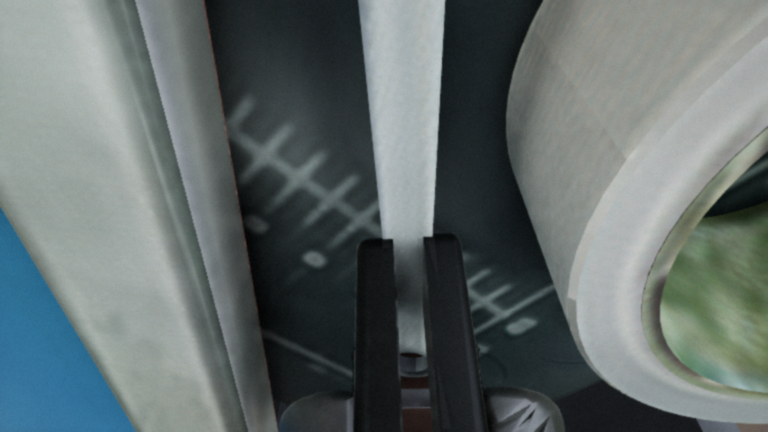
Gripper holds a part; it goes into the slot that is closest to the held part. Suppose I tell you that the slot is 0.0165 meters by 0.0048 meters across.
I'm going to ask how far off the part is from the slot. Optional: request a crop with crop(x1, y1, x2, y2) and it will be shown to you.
crop(280, 172, 540, 432)
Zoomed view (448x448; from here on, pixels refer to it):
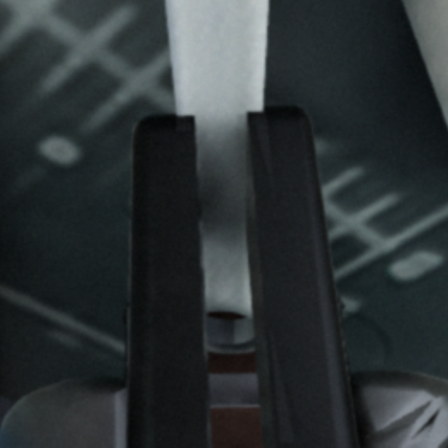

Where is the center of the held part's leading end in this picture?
[224, 341]

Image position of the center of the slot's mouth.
[223, 390]

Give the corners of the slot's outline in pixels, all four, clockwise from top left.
[169, 376], [277, 374], [280, 404], [168, 406]

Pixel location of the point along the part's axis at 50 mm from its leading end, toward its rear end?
[220, 133]

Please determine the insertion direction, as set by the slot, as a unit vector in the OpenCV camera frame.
[0.04, 0.76, 0.64]

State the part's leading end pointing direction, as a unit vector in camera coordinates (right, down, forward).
[0.05, 0.70, 0.71]

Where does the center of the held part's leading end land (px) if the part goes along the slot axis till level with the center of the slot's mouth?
[224, 349]

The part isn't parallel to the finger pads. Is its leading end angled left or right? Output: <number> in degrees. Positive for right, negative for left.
0

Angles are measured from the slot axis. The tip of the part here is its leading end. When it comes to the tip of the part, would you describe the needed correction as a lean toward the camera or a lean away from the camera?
Toward

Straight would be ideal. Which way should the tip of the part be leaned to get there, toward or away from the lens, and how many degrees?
Toward the lens, 6°

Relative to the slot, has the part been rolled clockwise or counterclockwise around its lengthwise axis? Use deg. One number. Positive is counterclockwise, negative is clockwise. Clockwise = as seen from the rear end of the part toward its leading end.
-6

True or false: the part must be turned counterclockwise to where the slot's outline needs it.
True

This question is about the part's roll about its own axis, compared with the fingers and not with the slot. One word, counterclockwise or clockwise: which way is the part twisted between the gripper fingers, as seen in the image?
clockwise

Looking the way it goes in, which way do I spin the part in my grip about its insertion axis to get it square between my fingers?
Counterclockwise

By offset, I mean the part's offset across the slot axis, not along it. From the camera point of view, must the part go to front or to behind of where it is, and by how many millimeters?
To front, 6.8 mm
